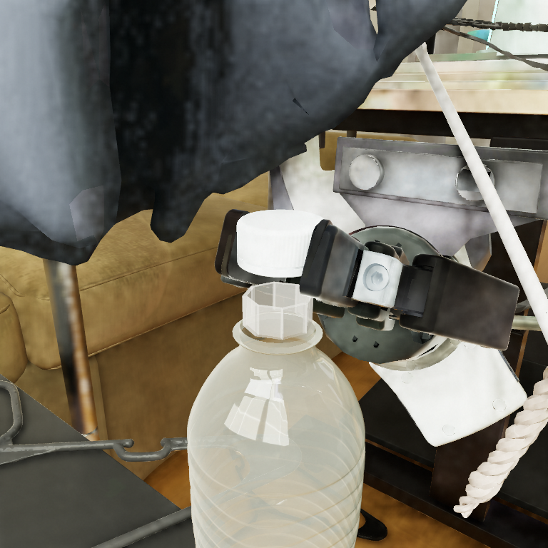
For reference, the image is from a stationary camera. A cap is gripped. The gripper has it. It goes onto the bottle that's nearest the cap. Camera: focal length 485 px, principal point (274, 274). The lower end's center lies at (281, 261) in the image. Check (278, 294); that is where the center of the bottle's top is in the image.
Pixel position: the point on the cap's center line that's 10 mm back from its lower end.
(282, 231)

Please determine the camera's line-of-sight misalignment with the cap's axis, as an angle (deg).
70°

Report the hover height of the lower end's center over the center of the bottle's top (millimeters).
10.8 mm

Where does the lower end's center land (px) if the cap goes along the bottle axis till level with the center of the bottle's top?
(281, 292)

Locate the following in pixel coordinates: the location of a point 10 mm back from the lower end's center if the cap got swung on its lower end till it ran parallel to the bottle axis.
(282, 231)

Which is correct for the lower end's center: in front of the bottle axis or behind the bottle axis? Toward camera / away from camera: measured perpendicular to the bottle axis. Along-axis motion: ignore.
behind

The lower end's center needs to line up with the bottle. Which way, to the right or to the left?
left

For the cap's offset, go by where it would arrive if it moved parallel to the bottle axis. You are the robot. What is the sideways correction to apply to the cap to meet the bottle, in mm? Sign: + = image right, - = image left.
-1.0 mm

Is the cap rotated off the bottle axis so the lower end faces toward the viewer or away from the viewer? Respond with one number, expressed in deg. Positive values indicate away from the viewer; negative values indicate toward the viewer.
1

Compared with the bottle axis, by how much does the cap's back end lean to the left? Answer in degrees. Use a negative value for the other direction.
0

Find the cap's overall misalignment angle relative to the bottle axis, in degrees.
1°

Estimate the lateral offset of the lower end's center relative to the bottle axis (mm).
2.0 mm
